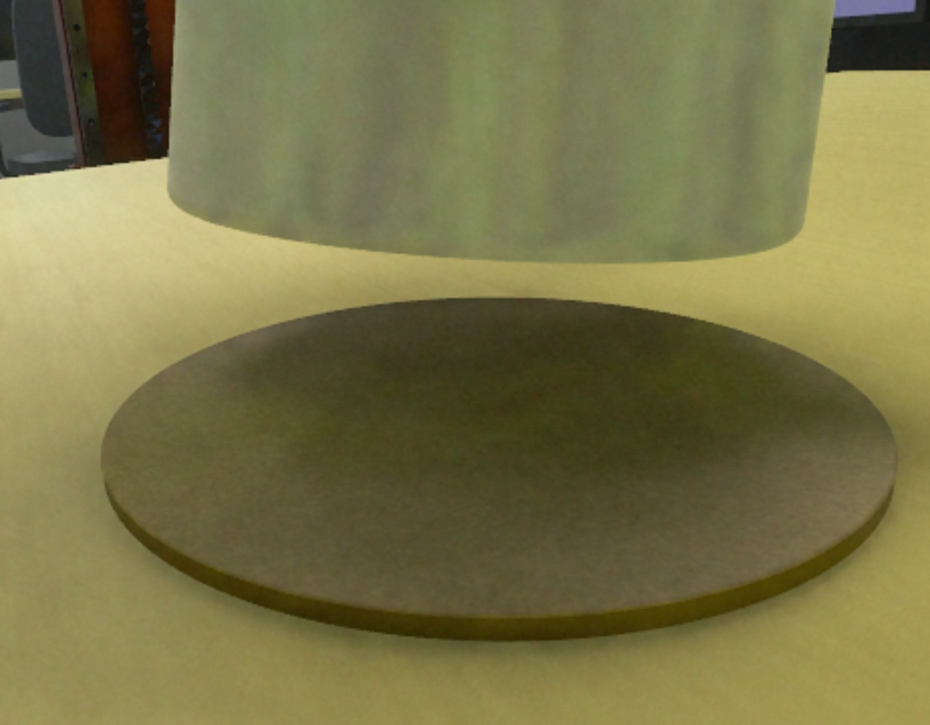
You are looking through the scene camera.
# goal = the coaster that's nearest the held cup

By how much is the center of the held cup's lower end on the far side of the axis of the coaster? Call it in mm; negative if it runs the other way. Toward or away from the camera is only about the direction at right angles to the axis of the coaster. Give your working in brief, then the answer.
Lower end at (464, 209), coaster at (463, 396)
Gap along the axis ≈ 23.3 mm
Pushed straight on, it lands at (467, 359)
Its miss has a component of 36.8 px farther from the camera
Scale that way ≈ 2.44 px/mm
Offset = 36.8 / 2.44 = 15.1 mm
=> 15.1
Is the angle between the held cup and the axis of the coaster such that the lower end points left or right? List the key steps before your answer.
Lower end at (464, 209)
20 mm back along its center line: (478, 64)
If it were straight, that would be at (462, 64)
The difference has a component of 16.1 px right
At about 7.4 px/mm, that's 16.1 / 7.4 = 2.2 mm
Its rear end leans asin(2.2 / 20) = 6° that way, so its lower end points left
=> Left
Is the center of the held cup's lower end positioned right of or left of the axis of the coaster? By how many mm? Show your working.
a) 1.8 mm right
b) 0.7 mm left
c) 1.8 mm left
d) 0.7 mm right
Lower end at (464, 209), coaster at (463, 396)
Gap along the axis ≈ 23.3 mm
Pushed straight on, it lands at (467, 359)
Its miss has a component of 4.8 px right
Scale that way ≈ 6.96 px/mm
Offset = 4.8 / 6.96 = 0.7 mm
=> d
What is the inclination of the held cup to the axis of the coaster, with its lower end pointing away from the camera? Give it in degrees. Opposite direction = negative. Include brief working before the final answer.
If it were straight, the held cup would be seen about 80° from end-on
It's seen about 83° from end-on
Its rear end leans 83 - 80 = 3° farther from the camera, so its lower end points closer to the camera
=> -3
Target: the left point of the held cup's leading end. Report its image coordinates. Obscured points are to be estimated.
(182, 193)
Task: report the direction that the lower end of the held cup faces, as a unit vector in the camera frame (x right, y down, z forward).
[-0.03, 0.95, 0.30]
